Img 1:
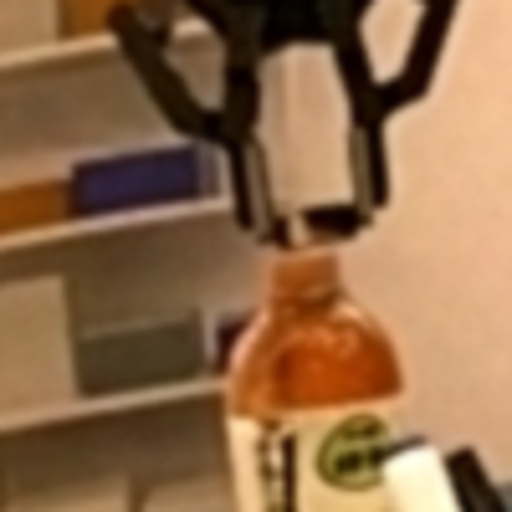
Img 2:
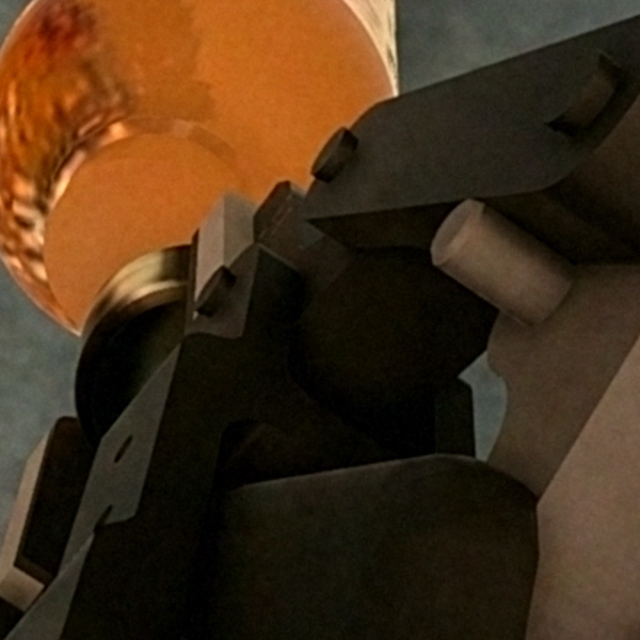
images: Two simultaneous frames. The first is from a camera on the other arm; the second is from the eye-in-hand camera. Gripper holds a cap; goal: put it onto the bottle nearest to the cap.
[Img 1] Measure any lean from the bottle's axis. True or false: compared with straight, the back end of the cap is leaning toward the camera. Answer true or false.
false
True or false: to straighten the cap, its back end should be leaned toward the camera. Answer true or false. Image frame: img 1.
true
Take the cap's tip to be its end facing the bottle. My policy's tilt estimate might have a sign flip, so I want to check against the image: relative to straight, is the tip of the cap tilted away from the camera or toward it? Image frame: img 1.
The tip is tilted toward the camera.
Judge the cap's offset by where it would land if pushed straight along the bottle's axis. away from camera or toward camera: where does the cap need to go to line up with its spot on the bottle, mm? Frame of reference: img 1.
toward camera, 12 mm
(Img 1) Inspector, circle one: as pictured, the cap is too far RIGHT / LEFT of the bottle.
Right
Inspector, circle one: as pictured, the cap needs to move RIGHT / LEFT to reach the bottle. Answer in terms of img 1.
Left
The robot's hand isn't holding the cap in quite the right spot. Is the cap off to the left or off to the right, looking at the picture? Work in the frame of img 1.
It's off to the right.
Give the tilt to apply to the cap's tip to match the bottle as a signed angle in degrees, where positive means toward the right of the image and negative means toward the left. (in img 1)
-4°
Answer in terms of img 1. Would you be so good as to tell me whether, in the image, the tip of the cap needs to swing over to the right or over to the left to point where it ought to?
It needs to swing 4° over to the left.
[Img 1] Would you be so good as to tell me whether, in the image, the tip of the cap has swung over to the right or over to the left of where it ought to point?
It has swung 4° over to the right.
